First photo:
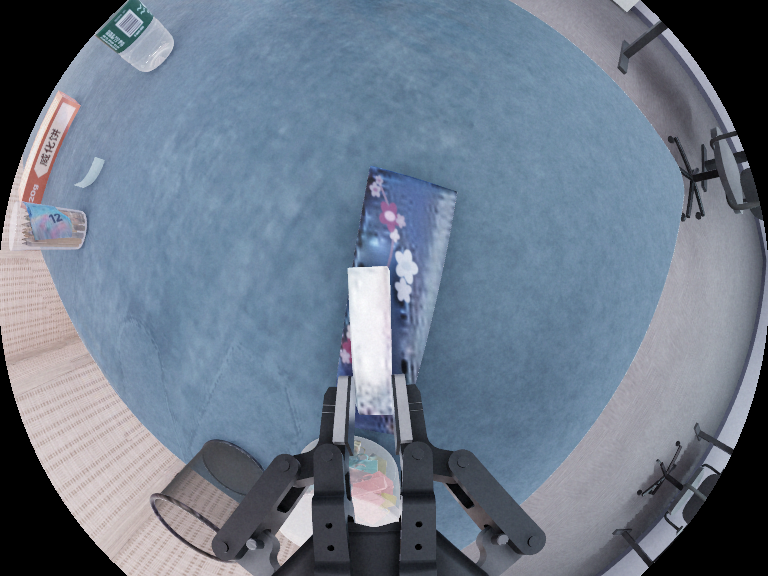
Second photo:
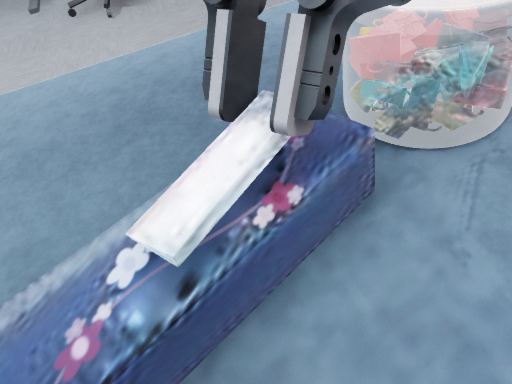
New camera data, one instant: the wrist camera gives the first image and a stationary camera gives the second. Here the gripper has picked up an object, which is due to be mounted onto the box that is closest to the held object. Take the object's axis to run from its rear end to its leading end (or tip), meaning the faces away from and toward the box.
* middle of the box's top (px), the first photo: [386, 310]
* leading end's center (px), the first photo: [371, 342]
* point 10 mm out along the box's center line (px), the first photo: [387, 313]
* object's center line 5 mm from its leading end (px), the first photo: [371, 345]
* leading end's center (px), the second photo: [230, 173]
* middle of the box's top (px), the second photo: [198, 223]
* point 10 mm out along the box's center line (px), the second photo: [191, 205]
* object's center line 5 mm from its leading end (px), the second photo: [227, 162]
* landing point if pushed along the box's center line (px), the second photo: [239, 204]
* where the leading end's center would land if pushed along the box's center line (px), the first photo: [372, 335]
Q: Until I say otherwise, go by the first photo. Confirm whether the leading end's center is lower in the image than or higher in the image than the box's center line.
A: lower
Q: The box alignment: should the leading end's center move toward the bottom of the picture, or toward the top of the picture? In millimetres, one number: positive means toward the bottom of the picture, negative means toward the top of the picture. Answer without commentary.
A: -15
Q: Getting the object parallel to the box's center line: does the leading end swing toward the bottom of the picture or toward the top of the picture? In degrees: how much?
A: 1 degree up
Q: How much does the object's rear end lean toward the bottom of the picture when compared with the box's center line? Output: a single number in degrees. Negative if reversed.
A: -1
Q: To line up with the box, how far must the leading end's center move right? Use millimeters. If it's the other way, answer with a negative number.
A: 9
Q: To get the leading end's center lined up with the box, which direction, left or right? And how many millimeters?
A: 9 mm right
